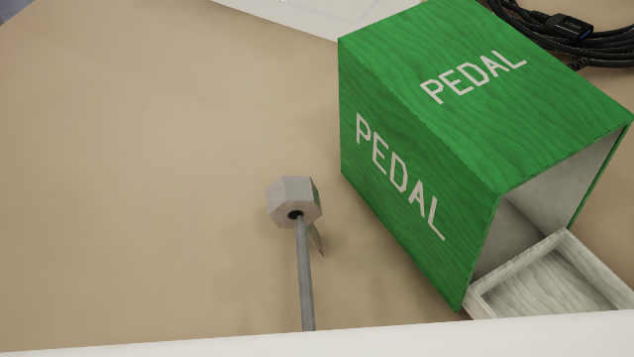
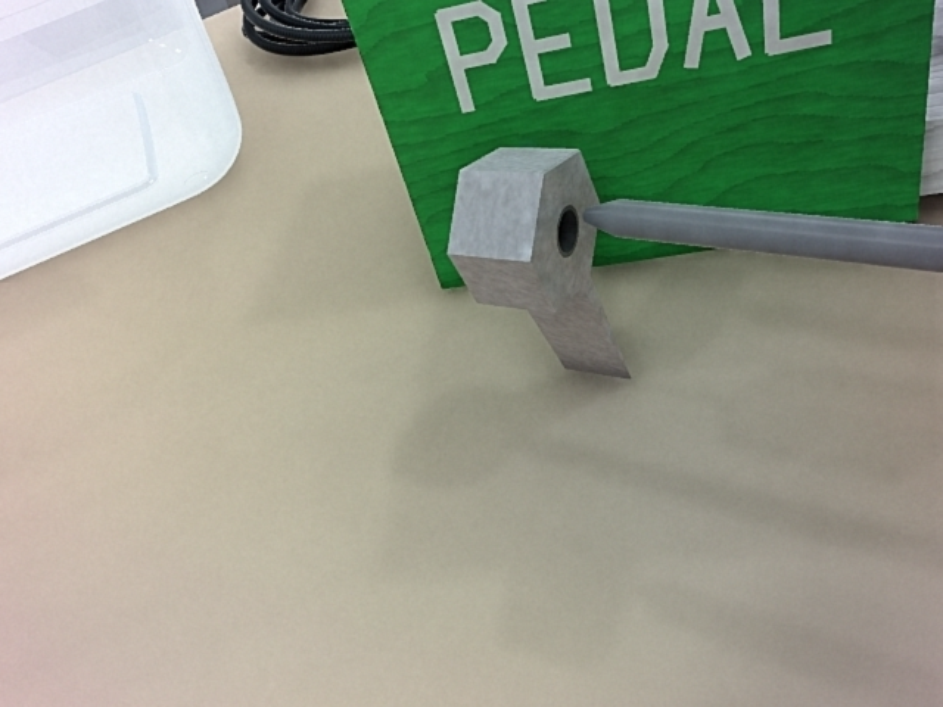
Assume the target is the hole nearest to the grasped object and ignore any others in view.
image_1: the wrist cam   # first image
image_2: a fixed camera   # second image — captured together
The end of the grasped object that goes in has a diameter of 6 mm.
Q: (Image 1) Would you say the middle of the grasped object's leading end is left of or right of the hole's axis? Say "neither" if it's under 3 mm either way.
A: neither

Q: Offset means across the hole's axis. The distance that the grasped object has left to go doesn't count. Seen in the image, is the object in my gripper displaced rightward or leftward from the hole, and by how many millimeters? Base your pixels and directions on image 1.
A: Rightward, 2 mm

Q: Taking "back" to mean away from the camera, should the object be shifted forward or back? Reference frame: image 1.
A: back

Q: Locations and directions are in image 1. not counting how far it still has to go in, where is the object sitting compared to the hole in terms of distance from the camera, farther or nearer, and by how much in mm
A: nearer, 2 mm
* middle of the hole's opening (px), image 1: (295, 214)
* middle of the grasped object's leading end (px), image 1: (299, 216)
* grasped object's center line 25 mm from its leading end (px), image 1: (303, 261)
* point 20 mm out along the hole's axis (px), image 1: (300, 249)
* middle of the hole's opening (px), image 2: (568, 231)
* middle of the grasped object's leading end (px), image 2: (584, 214)
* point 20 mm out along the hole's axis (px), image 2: (686, 240)
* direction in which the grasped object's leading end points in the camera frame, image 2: [-0.82, -0.17, 0.54]
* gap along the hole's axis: 3 mm
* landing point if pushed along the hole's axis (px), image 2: (570, 213)
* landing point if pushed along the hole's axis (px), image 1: (299, 211)
